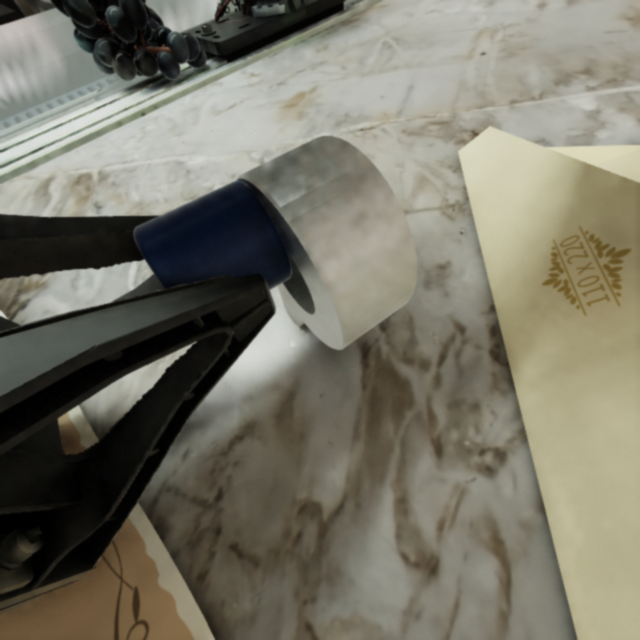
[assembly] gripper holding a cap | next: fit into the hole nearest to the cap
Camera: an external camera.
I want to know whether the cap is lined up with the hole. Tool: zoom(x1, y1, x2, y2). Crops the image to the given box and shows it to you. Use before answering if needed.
zoom(70, 60, 410, 400)
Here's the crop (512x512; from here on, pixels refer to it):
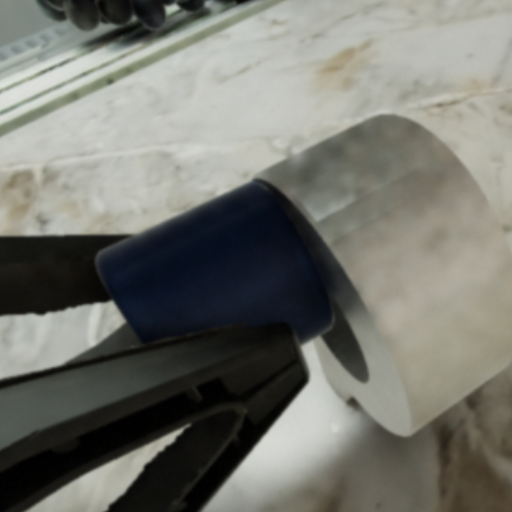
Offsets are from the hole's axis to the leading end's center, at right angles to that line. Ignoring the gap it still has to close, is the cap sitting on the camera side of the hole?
Yes
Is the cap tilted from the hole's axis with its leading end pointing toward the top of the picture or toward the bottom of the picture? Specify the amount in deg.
1 deg down
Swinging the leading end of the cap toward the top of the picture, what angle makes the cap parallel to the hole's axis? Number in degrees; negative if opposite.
+1
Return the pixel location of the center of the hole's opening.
[326, 321]
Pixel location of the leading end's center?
[291, 261]
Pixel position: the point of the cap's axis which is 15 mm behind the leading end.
[210, 303]
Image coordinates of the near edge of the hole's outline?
[345, 317]
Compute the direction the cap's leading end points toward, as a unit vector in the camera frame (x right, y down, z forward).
[0.81, -0.53, 0.24]
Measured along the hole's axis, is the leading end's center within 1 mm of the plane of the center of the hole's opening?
yes
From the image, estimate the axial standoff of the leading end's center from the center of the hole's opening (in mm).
1
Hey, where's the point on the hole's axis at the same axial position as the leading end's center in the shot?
[322, 323]
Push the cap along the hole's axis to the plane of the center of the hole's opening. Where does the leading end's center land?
[296, 258]
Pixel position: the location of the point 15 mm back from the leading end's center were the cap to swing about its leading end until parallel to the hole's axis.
[211, 305]
